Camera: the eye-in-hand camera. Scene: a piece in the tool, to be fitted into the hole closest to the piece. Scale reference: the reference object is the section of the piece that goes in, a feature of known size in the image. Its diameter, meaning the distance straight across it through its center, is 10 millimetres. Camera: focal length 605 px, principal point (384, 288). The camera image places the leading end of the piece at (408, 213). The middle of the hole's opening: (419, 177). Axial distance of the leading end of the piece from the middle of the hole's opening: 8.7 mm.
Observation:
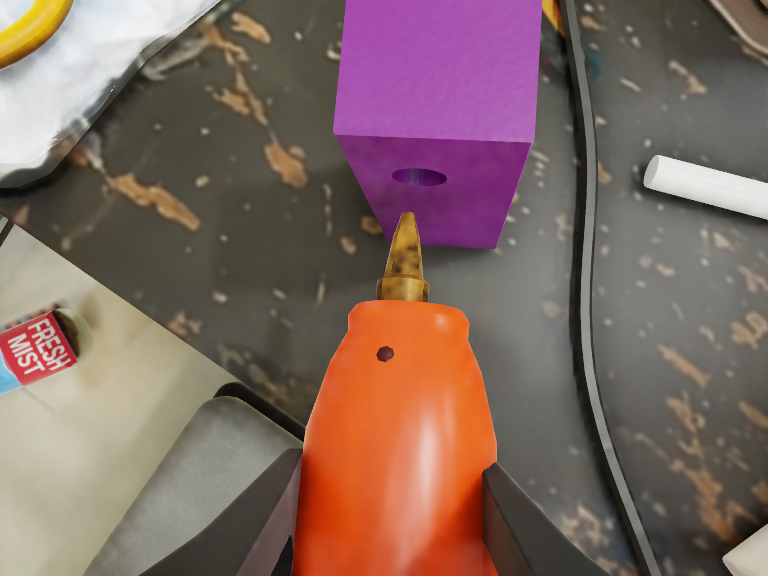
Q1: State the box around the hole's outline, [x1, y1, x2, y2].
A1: [391, 168, 447, 186]
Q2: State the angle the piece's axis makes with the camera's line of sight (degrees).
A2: 71°
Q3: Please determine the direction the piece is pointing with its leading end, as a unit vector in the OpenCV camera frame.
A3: [0.08, -0.98, 0.21]
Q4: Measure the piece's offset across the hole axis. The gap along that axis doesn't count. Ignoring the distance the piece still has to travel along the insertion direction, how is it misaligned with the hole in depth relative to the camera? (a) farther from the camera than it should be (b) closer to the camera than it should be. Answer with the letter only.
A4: b
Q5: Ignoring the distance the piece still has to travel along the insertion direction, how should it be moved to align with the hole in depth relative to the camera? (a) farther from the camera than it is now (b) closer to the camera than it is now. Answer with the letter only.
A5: a
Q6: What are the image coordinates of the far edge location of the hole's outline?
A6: (418, 185)
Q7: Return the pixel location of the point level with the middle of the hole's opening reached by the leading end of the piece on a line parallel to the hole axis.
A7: (411, 171)
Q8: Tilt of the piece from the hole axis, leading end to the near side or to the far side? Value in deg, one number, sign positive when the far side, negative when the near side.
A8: 5
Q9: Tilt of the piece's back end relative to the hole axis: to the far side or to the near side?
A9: near side
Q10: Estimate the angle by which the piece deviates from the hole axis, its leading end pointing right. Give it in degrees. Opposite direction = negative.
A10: -1
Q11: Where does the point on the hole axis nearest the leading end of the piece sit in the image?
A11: (415, 219)
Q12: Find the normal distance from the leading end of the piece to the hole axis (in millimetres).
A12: 4.1 mm
